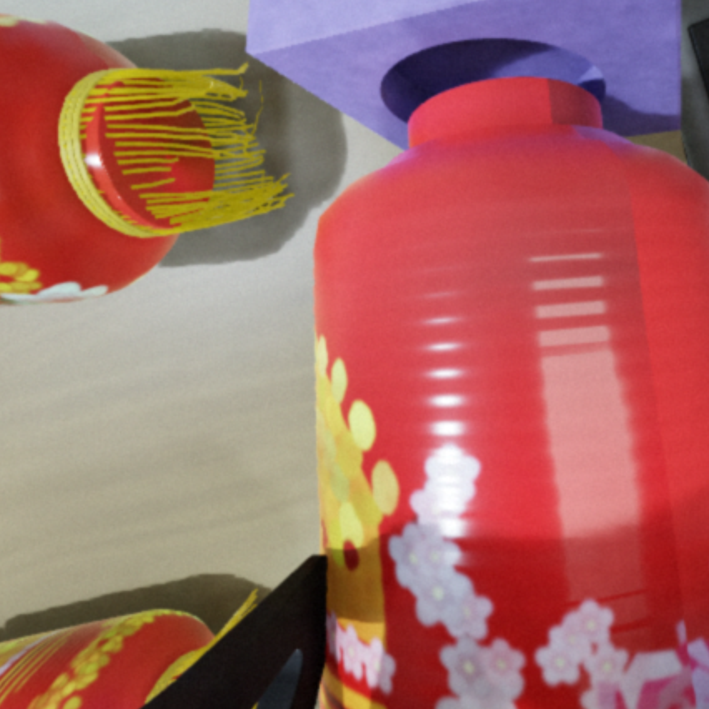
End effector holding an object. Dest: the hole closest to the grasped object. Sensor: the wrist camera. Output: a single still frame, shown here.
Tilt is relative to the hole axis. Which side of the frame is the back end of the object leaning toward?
Right

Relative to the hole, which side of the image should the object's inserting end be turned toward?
Right

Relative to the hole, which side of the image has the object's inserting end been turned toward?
Left

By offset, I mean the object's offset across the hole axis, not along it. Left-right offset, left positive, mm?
-3.0 mm

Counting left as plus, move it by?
3.0 mm

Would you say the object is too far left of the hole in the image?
No

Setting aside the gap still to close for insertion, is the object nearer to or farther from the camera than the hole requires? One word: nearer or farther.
farther

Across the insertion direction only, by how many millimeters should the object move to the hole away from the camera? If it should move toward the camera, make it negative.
-7.8 mm
